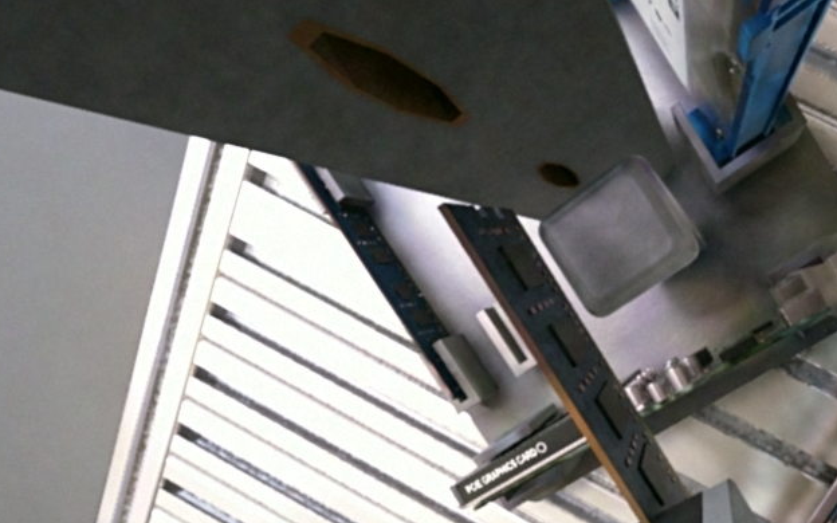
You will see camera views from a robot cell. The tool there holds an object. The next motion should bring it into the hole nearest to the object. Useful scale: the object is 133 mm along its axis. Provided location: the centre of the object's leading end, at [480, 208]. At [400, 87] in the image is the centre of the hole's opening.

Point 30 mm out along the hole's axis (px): [515, 266]
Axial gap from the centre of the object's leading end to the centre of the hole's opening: 15.7 mm
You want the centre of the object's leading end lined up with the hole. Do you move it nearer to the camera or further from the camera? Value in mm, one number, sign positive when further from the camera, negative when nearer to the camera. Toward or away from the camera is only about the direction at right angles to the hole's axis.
-14.2
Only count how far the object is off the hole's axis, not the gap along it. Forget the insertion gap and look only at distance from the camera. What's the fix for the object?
Move it toward the camera.
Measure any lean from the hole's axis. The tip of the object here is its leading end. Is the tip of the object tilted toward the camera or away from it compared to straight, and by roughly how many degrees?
Toward the camera, 5°
